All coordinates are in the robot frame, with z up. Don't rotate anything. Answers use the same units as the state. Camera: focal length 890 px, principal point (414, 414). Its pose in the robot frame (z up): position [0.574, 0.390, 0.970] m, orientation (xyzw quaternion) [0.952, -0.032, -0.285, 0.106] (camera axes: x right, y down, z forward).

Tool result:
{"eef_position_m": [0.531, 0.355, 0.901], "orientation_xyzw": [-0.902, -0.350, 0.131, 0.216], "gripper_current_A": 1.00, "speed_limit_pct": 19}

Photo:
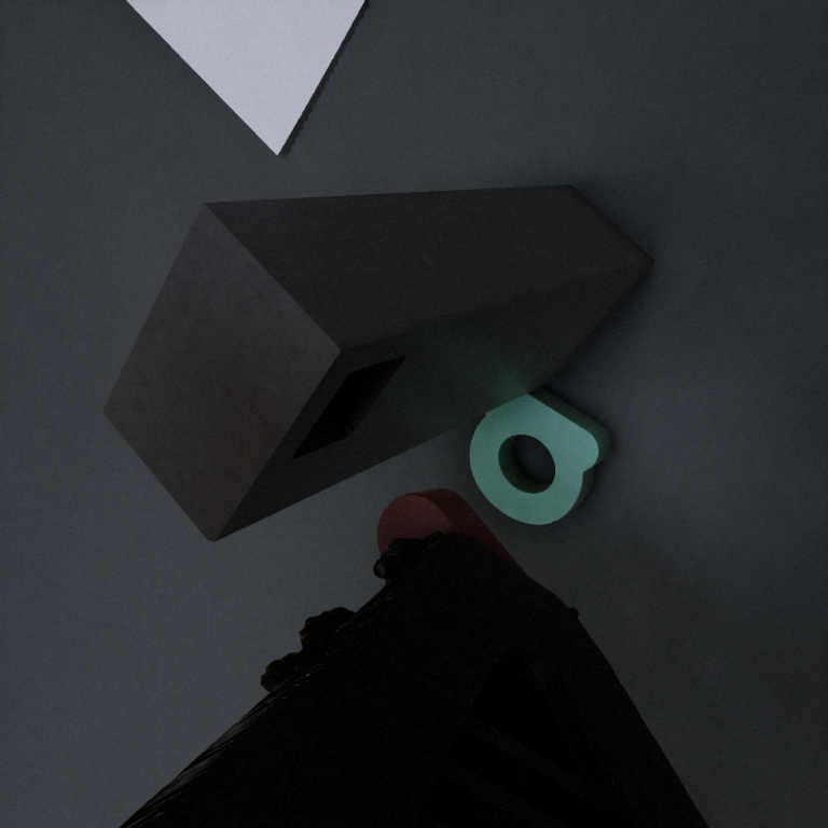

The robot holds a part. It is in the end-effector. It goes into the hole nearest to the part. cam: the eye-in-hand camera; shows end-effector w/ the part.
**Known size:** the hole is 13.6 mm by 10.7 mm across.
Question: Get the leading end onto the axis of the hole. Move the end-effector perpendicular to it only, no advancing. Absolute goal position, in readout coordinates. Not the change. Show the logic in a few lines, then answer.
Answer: Now at [0.531, 0.355, 0.901]
Move by [0.001, 0.001, -0.002]
x: 0.531 + 0.001 = 0.532
y: 0.355 + 0.001 = 0.356
z: 0.901 - 0.002 = 0.899
Answer: [0.532, 0.356, 0.899]
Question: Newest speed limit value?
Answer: 19%
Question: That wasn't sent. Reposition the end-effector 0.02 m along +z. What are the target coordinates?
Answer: [0.531, 0.355, 0.921]
